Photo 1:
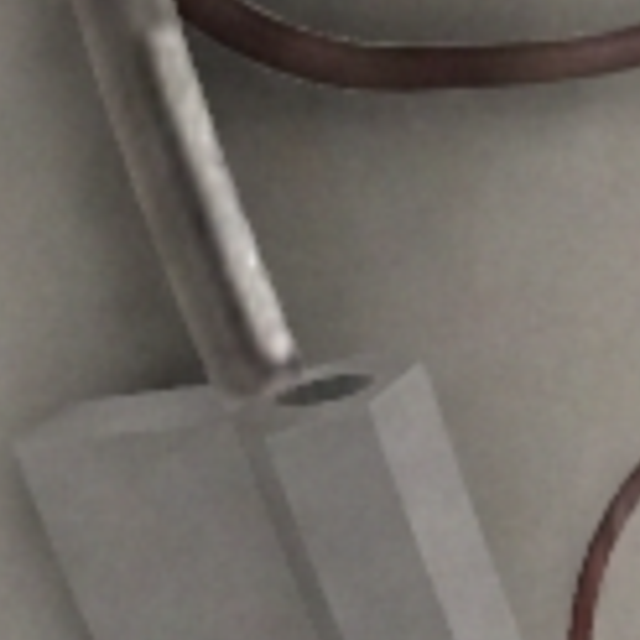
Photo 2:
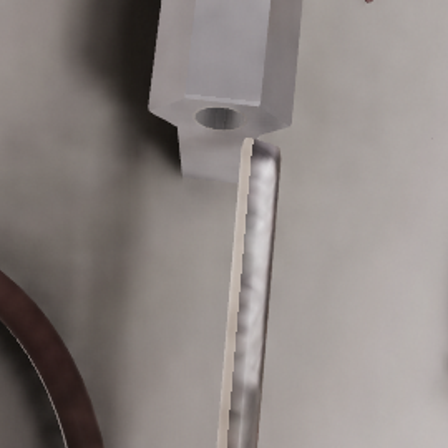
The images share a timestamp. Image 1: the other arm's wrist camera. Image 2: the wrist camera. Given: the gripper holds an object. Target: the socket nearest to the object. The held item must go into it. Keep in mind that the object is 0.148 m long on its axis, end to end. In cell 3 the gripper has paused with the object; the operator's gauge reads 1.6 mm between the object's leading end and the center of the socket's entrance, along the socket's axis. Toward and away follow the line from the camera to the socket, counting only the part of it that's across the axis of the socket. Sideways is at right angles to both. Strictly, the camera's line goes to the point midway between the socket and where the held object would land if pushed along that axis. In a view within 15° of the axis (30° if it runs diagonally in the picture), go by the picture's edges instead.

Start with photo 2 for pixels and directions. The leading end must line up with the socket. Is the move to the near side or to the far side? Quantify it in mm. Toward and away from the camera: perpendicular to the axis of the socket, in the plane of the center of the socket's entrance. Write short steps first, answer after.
Photo 2: leading end at (261, 138), socket at (219, 119)
Photo 1: leading end at (267, 403), socket at (323, 390)
Let g be the gap along the axis, d the offset away from photo 2's camera, and s the offset to the right in photo 2
s ≈ 6.1 mm
In photo 2 it looks 2.1 mm out along the axis: 0.97 g + 0.26 d - 0.01 s = 2.1
In photo 1 it looks -5.4 mm across the axis (right is positive): -0.78 d - 0.62 s = -5.4
Solving: g = 1.7 mm, d = 2.1 mm
So: 2.1 mm to the near side
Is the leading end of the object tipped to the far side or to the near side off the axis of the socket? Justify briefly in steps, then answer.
If it were straight, the object would be seen about 76° from end-on
It's seen about 80° from end-on
Its rear end leans 80 - 76 = 4° to the far side, so its leading end points to the near side
So: near side
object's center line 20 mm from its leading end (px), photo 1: (185, 193)
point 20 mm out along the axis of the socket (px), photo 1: (259, 182)
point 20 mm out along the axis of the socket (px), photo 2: (204, 260)
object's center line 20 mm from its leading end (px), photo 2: (249, 279)
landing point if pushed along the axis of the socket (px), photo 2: (262, 127)
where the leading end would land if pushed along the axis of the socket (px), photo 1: (273, 419)
